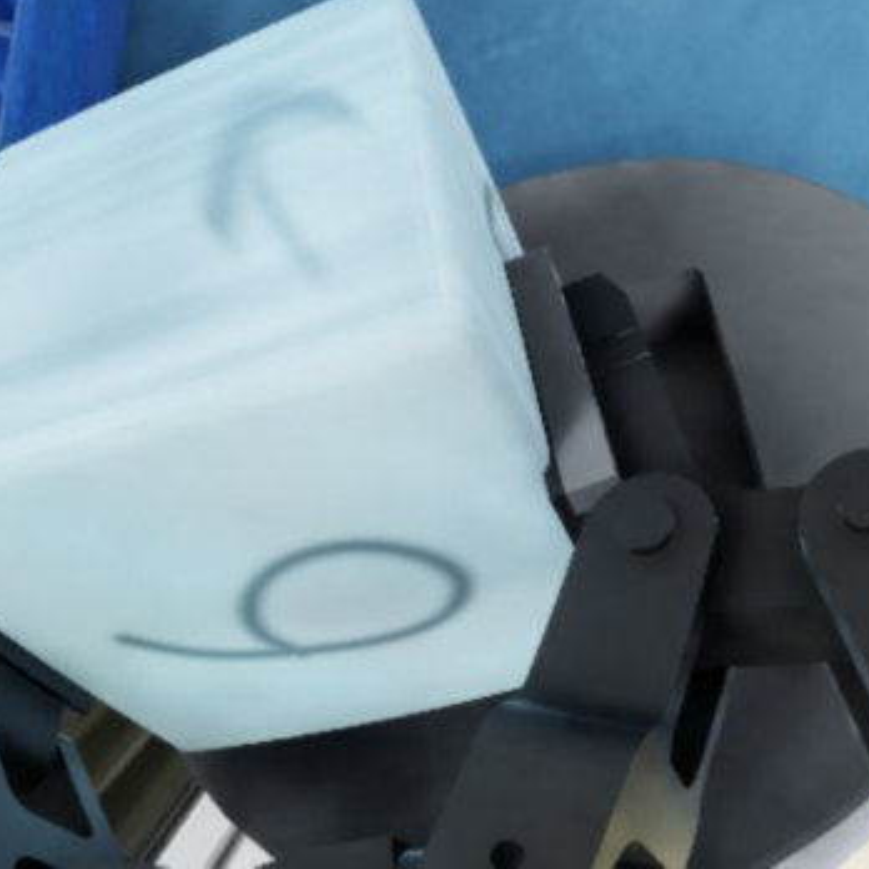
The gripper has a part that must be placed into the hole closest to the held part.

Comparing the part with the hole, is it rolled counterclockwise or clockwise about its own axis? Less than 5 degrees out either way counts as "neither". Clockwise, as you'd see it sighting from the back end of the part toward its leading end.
counterclockwise

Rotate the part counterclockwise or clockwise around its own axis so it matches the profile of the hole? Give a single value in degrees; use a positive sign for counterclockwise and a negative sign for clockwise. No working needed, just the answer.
-7

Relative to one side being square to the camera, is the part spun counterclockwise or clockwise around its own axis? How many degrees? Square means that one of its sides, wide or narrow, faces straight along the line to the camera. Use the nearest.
clockwise, 25 degrees

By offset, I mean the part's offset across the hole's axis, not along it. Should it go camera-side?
No.

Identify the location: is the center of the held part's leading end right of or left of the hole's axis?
left

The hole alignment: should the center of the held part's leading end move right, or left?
right

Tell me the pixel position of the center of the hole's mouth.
[544, 455]

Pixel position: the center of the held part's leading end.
[382, 522]

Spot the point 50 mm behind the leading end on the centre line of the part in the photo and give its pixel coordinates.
[234, 319]

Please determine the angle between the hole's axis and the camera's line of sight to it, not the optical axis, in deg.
38 degrees

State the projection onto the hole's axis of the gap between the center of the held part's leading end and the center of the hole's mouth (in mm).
15.8 mm

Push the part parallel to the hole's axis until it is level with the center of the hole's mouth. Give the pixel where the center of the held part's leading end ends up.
[416, 568]

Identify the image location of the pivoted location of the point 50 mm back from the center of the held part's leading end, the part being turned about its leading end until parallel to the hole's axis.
[234, 316]

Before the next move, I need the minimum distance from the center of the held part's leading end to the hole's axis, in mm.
30.4 mm
